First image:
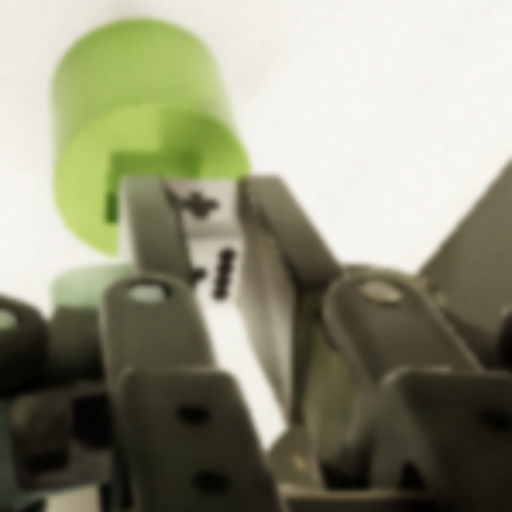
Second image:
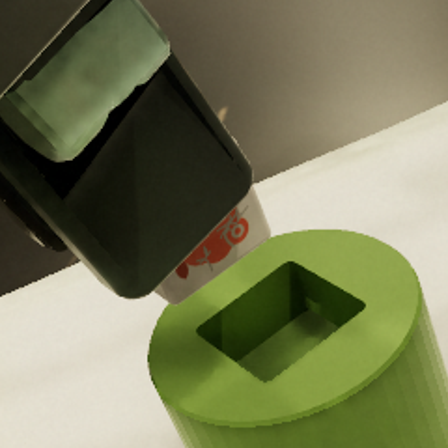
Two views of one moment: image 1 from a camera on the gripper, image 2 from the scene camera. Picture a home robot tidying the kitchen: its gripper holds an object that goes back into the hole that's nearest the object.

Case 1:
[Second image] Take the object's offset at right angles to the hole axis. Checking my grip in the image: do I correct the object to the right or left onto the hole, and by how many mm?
Right, 6.8 mm

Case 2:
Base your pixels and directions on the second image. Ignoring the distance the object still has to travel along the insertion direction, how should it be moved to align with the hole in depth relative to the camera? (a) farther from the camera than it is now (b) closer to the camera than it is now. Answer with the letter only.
b

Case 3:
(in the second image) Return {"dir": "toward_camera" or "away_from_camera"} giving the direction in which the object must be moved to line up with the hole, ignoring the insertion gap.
{"dir": "toward_camera"}
